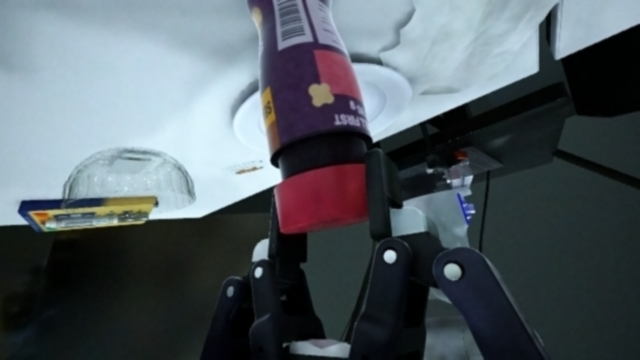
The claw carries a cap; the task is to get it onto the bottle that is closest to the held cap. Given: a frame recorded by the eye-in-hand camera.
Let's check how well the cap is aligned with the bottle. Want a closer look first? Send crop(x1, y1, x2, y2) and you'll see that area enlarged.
crop(260, 100, 420, 260)
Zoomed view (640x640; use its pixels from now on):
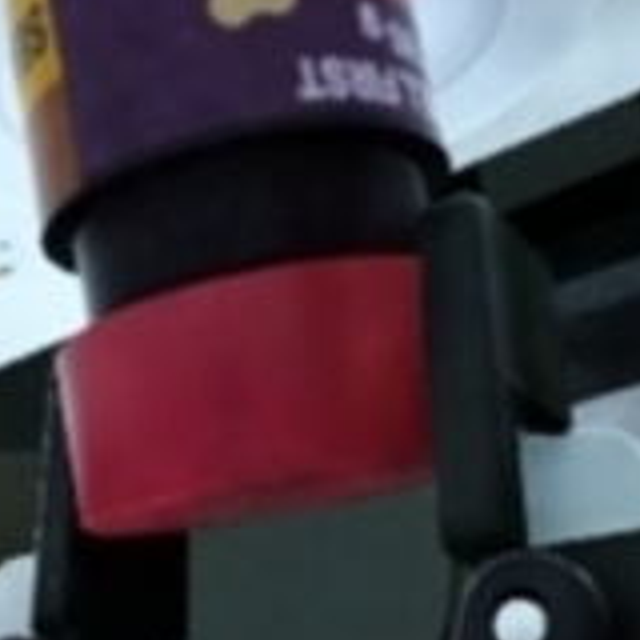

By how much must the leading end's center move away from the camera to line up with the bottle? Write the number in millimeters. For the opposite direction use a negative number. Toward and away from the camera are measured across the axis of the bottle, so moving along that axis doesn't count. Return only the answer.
0

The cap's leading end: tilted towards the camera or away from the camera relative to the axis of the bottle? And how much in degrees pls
0 deg

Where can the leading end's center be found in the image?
(267, 327)

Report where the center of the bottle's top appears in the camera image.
(266, 306)

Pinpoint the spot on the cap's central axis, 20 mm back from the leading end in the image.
(299, 495)

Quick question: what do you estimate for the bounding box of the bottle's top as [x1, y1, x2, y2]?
[88, 244, 442, 356]

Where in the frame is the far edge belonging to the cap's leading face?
(275, 366)

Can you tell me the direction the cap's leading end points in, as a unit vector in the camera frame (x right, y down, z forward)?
[-0.18, -0.95, 0.24]

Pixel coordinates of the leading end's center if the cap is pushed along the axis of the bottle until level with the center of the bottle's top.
(263, 308)
